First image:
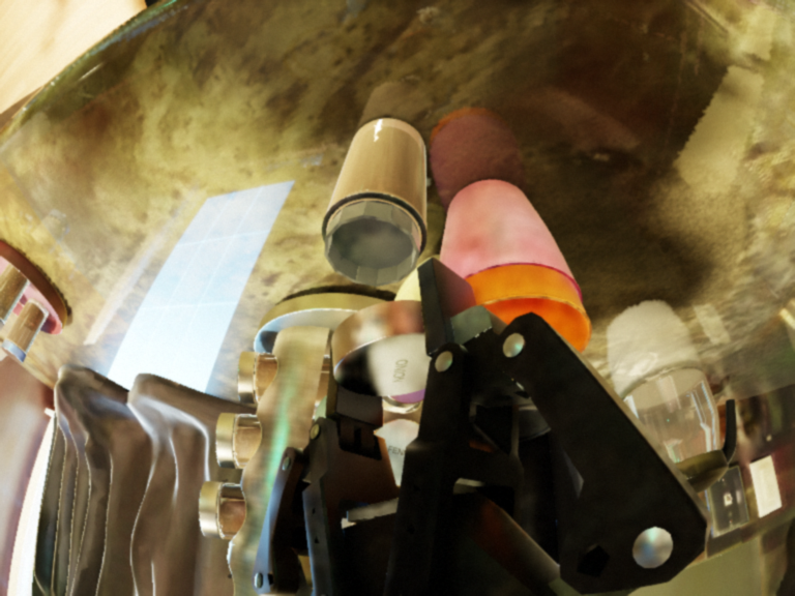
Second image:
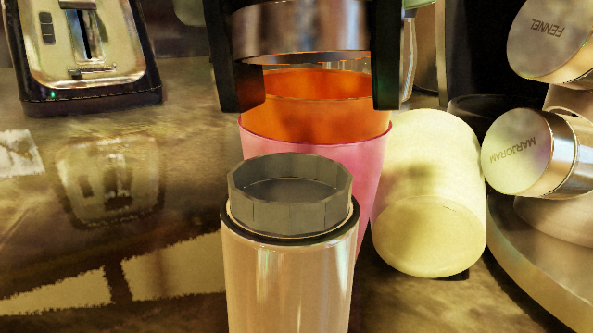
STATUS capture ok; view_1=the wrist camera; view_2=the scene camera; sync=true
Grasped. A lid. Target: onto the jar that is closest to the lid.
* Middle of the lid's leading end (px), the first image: (393, 338)
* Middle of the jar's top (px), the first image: (370, 253)
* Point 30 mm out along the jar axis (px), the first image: (361, 315)
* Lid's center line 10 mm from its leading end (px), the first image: (398, 363)
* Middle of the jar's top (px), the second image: (290, 174)
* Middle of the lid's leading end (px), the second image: (306, 58)
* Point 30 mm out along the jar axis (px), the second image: (291, 73)
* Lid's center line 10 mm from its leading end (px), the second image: (305, 23)
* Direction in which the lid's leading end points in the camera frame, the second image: [0.05, 0.98, 0.21]
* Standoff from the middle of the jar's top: 32.0 mm
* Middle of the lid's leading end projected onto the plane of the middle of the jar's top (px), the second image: (304, 157)
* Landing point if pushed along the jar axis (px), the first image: (398, 272)
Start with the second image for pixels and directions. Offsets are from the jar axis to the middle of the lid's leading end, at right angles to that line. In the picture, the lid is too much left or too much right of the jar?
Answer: Too much right
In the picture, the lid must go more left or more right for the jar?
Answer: More left
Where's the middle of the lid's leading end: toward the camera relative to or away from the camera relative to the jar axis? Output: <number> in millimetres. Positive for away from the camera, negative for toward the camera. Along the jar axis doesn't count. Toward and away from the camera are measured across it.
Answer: 14.1
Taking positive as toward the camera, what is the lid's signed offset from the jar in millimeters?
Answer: -14.1 mm
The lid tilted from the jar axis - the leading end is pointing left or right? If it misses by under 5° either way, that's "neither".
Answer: neither
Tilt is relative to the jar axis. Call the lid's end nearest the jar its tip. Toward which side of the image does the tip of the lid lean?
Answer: Right
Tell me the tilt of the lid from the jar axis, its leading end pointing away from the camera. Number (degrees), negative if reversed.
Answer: -12
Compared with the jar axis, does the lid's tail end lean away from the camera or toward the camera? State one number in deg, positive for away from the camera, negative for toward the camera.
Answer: 12
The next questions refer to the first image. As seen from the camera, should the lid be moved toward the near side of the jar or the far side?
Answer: near
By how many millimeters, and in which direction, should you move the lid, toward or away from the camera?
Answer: 8.8 mm toward the camera
